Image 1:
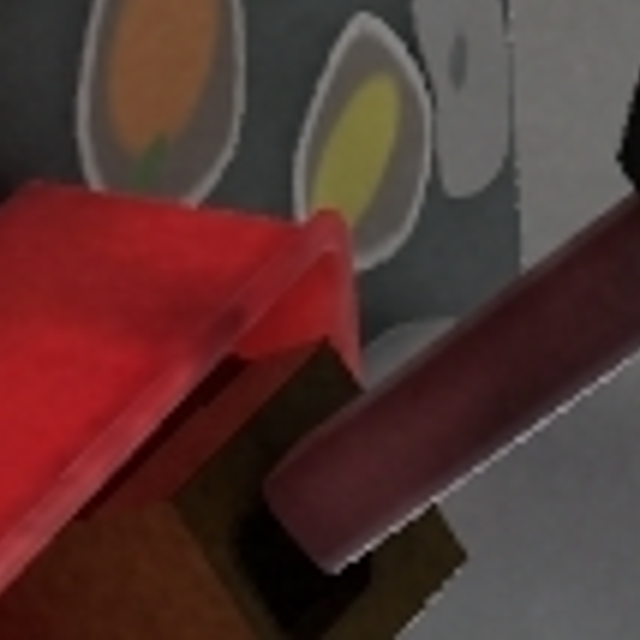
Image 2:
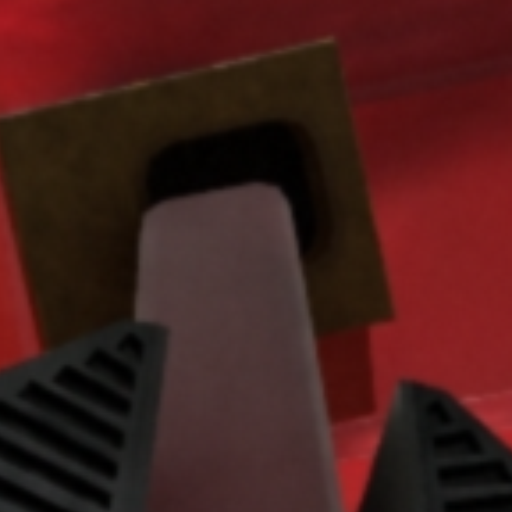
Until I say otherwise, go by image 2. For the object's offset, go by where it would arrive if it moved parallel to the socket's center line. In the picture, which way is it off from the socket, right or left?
left

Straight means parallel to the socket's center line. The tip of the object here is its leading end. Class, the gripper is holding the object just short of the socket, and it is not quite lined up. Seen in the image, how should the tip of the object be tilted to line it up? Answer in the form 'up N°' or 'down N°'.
down 14°

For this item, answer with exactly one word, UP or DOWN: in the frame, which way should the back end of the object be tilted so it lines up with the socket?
UP

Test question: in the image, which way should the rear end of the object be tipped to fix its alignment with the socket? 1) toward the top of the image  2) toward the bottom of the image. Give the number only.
1

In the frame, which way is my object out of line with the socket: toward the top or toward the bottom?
bottom

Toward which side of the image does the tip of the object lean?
Right

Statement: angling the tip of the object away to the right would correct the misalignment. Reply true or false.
false

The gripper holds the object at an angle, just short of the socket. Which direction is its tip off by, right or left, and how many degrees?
Right, 7 degrees
